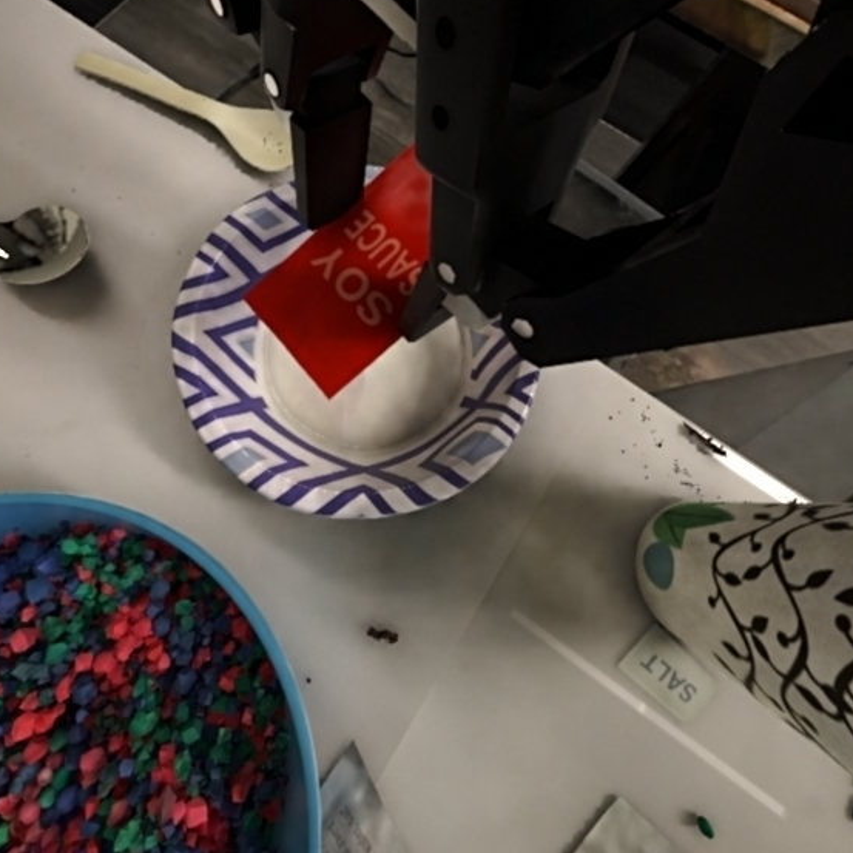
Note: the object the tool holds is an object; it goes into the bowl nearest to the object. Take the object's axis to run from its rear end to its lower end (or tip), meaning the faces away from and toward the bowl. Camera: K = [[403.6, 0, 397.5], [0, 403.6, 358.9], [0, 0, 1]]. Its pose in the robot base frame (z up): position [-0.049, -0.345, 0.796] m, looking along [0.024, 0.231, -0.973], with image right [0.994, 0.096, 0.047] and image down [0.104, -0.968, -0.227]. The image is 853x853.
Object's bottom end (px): (382, 263)
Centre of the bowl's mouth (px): (364, 324)
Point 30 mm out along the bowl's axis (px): (361, 296)
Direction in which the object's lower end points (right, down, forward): [0.16, 0.08, 0.98]
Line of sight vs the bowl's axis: 18°
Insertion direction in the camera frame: [-0.05, 0.23, 0.97]
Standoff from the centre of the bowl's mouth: 34.2 mm
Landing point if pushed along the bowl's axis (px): (381, 302)
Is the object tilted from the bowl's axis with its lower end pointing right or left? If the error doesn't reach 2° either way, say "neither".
Right
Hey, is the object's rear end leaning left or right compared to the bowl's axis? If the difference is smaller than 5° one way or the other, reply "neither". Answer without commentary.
Left
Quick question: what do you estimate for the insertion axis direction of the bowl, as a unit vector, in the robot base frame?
[0.00, 0.00, -1.00]
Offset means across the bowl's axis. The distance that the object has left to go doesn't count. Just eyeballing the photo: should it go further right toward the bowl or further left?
It should go further left.
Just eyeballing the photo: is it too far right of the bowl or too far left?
It's too far right.
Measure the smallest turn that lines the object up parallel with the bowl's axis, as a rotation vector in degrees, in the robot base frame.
[-9, 11, 0]
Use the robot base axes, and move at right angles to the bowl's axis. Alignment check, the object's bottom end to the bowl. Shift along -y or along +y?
-y
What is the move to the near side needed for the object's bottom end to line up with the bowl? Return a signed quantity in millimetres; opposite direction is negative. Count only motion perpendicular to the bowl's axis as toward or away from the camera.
9.3
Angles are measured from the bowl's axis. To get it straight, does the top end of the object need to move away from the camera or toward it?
Away
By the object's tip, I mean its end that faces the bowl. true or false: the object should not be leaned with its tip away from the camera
true
